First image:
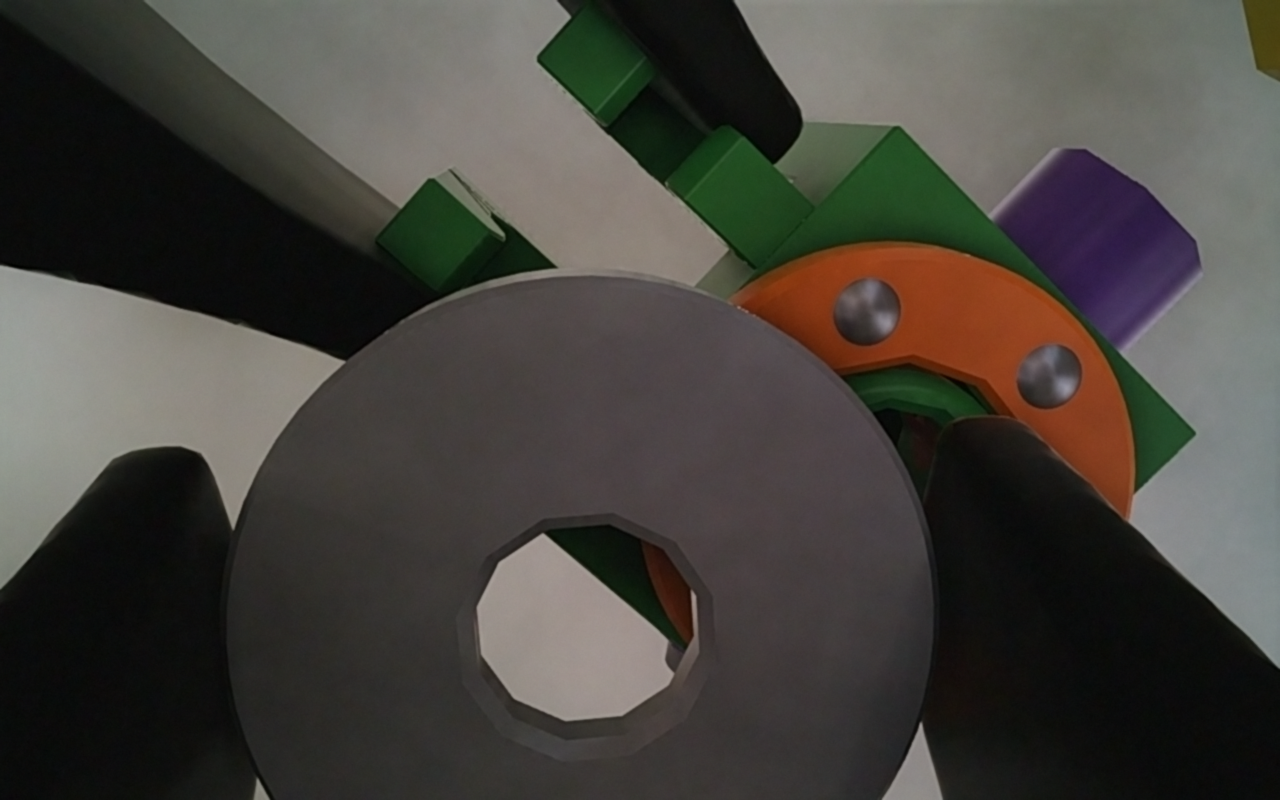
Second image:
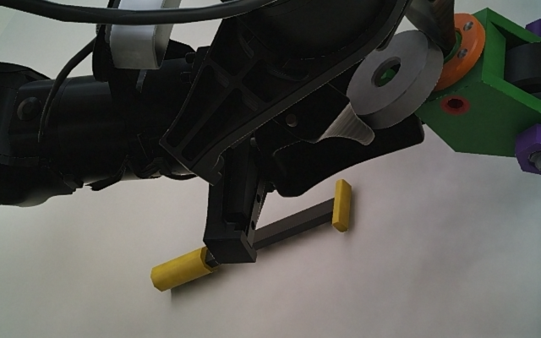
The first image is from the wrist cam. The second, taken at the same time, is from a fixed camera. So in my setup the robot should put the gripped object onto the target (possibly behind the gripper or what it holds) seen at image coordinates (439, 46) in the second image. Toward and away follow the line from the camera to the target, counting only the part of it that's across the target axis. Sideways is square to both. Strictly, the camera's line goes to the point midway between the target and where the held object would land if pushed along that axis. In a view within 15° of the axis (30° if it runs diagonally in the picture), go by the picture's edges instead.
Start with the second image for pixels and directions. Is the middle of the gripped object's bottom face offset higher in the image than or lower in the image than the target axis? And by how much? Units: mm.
lower, 24 mm
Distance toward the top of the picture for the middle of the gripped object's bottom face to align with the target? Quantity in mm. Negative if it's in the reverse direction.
24
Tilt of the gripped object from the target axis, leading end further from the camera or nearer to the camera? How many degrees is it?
nearer, 4°
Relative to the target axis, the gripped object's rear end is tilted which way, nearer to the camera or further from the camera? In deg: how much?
further, 4°
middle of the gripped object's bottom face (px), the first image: (583, 587)
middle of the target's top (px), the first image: (896, 505)
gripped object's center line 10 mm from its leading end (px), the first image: (587, 636)
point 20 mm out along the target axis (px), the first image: (990, 609)
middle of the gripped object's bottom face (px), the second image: (401, 86)
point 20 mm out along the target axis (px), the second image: (412, 19)
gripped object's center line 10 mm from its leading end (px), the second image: (386, 72)
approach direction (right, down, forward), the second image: [0.66, 0.53, 0.53]
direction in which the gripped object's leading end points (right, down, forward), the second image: [0.69, 0.56, 0.47]
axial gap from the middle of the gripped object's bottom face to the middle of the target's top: 4 mm
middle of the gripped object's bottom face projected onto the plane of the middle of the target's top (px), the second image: (407, 91)
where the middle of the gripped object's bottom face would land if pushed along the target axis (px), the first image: (582, 565)
